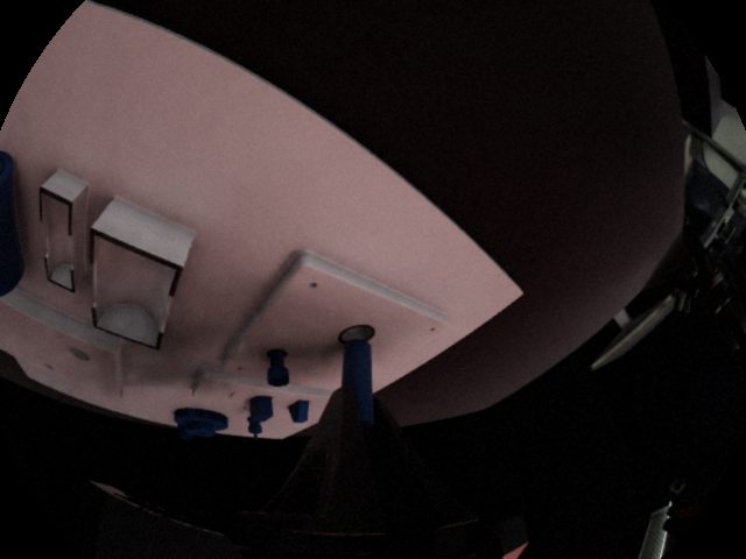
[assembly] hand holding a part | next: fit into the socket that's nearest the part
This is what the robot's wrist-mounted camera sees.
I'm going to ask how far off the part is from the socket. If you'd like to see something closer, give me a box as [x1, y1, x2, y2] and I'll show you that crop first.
[300, 300, 420, 420]
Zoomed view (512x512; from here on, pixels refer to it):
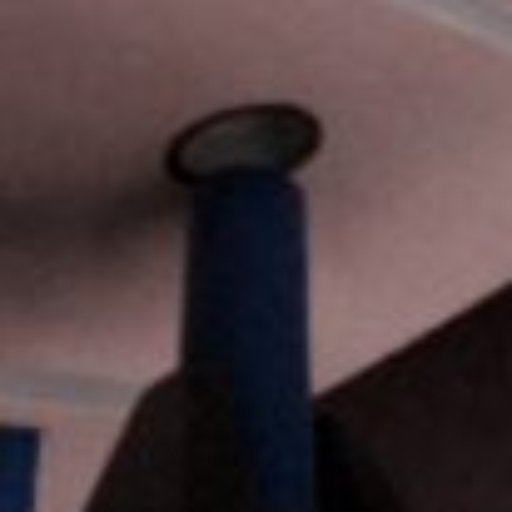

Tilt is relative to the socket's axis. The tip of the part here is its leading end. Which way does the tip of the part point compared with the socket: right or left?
Right

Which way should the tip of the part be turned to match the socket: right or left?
Left

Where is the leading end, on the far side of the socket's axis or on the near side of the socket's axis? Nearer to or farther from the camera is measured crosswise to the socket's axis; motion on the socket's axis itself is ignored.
Far side

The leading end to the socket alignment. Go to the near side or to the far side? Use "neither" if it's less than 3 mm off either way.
Near side

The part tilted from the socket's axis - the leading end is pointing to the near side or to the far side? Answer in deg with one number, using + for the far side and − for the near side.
11

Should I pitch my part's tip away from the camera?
No.
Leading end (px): (246, 199)
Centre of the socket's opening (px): (243, 149)
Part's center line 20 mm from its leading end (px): (245, 324)
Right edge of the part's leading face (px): (305, 195)
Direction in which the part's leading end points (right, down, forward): [-0.03, -0.62, 0.79]
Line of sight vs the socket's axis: 60°
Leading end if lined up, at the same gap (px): (251, 183)
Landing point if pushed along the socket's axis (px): (239, 166)
